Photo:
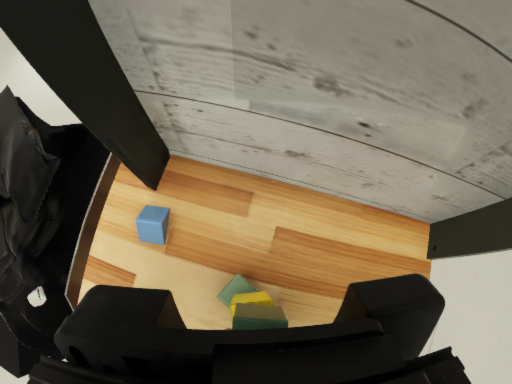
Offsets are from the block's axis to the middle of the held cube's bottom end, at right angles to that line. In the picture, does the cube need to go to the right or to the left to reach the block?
It needs to go to the left.
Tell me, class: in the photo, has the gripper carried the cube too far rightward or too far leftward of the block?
It has carried it too far rightward.
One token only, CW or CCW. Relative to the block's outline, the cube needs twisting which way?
CCW
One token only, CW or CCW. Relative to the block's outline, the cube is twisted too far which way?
CW
